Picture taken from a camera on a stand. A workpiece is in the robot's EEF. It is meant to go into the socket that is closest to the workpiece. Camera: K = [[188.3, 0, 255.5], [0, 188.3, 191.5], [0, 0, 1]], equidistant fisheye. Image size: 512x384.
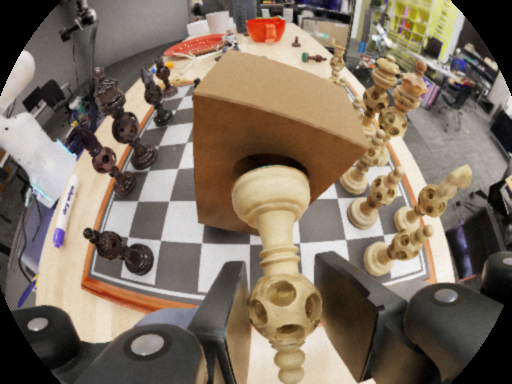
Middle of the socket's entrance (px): (270, 181)
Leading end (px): (270, 189)
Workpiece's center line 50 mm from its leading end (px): (289, 332)
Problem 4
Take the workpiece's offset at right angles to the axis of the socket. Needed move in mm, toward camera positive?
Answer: -4.2 mm
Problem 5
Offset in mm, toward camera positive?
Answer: 4.2 mm
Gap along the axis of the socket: 6.6 mm
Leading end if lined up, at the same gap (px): (269, 194)
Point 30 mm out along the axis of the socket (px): (262, 253)
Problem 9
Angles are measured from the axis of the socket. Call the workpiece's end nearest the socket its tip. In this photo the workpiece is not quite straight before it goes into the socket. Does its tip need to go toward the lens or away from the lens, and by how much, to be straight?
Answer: Toward the lens, 3°
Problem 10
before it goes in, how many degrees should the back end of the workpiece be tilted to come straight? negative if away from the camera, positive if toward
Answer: -3°
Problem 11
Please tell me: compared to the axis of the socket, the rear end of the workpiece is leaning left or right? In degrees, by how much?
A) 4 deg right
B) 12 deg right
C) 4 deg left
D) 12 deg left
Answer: B
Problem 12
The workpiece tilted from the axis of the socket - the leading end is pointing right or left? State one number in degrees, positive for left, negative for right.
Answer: 12
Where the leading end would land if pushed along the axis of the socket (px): (271, 175)
